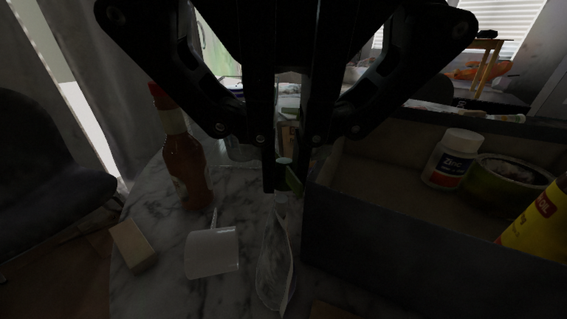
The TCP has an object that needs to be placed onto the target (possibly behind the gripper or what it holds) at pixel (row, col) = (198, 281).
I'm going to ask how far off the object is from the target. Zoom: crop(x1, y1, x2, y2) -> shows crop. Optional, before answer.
crop(230, 140, 330, 240)
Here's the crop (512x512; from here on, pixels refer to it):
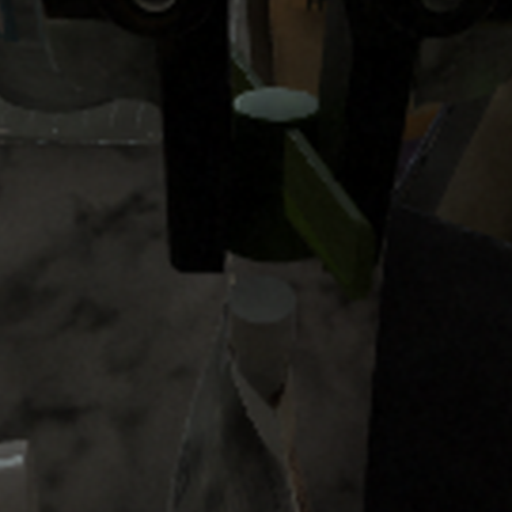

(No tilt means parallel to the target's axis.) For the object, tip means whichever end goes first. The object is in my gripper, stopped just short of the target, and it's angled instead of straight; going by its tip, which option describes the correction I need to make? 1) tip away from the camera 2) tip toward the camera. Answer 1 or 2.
1

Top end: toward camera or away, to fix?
toward

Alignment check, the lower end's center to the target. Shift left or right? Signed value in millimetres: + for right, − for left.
-1.6

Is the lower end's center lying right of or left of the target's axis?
right
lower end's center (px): (274, 239)
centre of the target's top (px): (261, 298)
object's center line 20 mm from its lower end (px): (279, 106)
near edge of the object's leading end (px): (274, 273)
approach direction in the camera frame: [-0.02, 0.84, 0.54]
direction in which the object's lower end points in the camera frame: [-0.03, 0.93, 0.38]
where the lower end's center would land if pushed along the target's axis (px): (272, 297)
